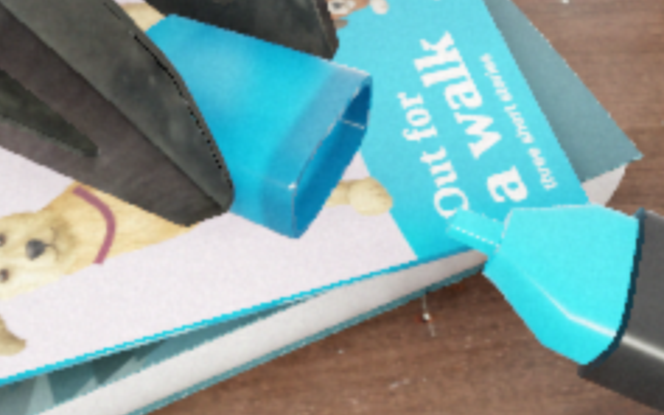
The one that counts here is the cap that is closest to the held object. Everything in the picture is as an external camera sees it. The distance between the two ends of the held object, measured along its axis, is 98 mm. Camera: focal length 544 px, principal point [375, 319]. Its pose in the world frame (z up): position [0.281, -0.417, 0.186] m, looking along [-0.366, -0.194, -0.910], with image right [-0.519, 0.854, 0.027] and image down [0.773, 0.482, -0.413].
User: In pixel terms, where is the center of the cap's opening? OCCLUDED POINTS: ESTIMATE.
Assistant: [335, 155]
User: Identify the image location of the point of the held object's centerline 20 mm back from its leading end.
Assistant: [575, 274]
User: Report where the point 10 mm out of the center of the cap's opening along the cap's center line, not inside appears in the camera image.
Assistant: [400, 180]
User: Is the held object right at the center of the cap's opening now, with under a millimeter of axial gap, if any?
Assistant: no
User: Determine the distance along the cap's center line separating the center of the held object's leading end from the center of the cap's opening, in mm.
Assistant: 18
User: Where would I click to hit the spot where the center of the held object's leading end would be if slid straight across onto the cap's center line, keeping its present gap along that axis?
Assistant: [452, 199]
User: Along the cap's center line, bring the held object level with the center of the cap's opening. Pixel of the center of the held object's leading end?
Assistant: [335, 176]
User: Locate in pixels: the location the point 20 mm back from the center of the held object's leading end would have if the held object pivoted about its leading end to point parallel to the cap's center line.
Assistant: [581, 268]
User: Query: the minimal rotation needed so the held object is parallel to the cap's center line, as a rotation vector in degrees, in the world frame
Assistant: [6, 1, -1]
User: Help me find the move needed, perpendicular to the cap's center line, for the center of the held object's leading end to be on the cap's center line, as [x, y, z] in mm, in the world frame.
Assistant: [0.0, 0.1, 4.4]
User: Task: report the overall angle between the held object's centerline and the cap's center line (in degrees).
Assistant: 6
